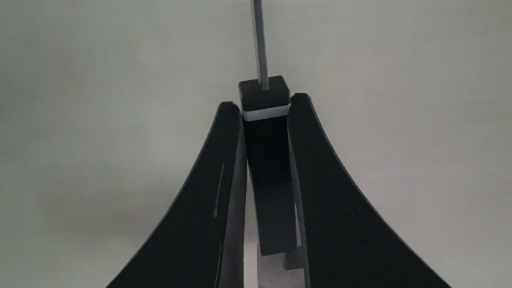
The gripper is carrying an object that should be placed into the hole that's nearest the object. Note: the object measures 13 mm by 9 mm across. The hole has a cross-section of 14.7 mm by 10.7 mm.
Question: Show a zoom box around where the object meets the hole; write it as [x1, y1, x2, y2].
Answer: [210, 98, 400, 288]
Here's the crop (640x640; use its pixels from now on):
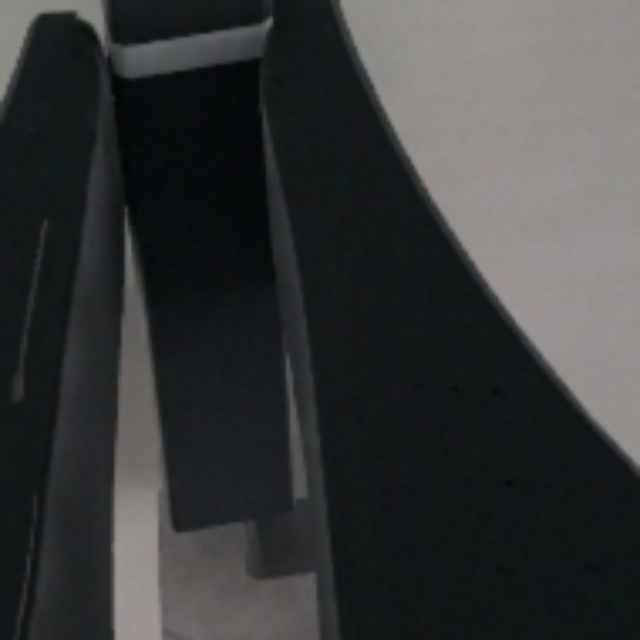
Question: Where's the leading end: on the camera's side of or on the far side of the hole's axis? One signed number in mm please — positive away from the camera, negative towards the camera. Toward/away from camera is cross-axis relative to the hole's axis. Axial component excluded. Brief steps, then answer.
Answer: Leading end at (227, 496), hole at (309, 533)
Gap along the axis ≈ 12.3 mm
Pushed straight in, it lands at (247, 571)
Its miss has a component of 23.0 px towards the camera
Scale that way ≈ 7.23 px/mm
Offset = 23.0 / 7.23 = 3.2 mm
Answer: -3.2
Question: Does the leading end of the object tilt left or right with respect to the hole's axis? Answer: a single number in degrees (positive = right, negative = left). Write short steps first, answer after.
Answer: Leading end at (227, 496)
50 mm back along its center line: (192, 99)
If it were straight, that would be at (125, 104)
The difference has a component of 65.7 px right
At about 11.73 px/mm, that's 65.7 / 11.73 = 5.6 mm
Its rear end leans asin(5.6 / 50) = 6° that way, so its leading end points left
Answer: -6
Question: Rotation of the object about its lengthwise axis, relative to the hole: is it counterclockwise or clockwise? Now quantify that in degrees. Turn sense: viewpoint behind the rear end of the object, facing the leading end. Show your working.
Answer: Across its leading end, its midline runs from (166, 507) to (288, 484)
Matched to the hole, that would run from (165, 500) to (289, 491)
So it's rolled about 8° counterclockwise
Answer: Counterclockwise, 8°
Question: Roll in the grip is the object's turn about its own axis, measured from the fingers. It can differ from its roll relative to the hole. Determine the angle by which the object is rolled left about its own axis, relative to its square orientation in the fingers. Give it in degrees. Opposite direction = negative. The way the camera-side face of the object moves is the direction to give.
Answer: -11
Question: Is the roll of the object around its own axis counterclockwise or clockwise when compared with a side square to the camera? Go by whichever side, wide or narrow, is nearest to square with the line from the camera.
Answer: Counterclockwise
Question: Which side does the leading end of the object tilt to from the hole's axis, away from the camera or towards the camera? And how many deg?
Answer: Away, 1°
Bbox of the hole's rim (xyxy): [240, 487, 381, 582]
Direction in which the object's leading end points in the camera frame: [0.09, 0.81, 0.58]
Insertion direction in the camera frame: [0.20, 0.80, 0.56]
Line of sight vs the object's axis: 41°
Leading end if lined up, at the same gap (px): (292, 457)
